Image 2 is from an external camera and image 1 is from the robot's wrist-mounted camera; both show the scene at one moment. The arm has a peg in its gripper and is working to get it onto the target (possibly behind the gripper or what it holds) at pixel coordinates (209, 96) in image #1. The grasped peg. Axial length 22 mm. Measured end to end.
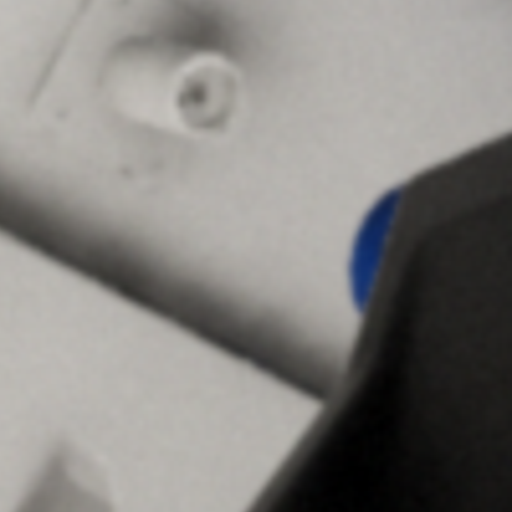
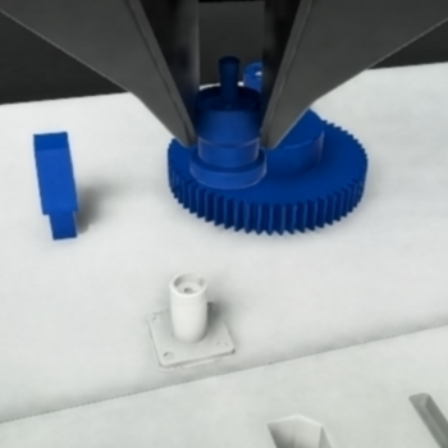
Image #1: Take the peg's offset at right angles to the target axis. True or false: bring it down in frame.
False
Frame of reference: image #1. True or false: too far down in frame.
True
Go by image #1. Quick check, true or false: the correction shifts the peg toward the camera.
True
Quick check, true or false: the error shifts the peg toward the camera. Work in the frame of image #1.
False
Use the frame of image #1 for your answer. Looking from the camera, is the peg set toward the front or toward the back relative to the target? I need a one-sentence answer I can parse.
It is set toward the back.
